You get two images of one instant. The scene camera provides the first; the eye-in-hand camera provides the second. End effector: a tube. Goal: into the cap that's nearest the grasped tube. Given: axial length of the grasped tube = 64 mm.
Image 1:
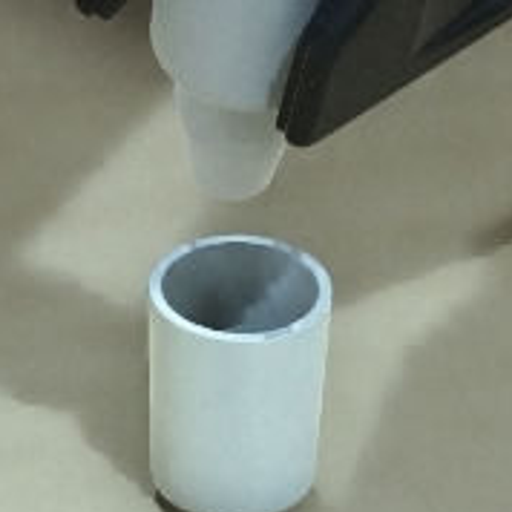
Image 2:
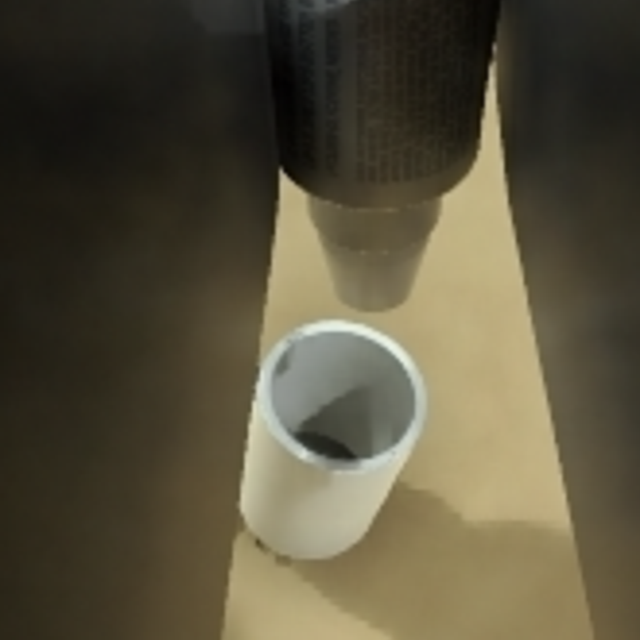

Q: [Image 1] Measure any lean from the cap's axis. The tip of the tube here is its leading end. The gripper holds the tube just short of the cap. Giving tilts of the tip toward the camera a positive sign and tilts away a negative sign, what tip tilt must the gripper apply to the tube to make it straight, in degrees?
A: +13°
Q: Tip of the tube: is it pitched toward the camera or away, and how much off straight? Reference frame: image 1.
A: Away, 13°
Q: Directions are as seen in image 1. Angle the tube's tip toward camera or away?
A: toward
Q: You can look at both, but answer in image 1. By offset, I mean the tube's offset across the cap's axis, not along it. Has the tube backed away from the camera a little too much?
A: No
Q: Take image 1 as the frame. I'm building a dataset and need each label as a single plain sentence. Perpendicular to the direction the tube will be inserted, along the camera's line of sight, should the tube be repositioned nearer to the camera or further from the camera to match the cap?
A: It should be repositioned further from the camera.
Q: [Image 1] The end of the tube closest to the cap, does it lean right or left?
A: It leans left.
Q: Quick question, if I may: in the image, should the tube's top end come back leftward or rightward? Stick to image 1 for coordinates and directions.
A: It should come back 4° leftward.
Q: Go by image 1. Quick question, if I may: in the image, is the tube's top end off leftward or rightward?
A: It is off 4° rightward.
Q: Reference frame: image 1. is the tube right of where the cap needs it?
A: no
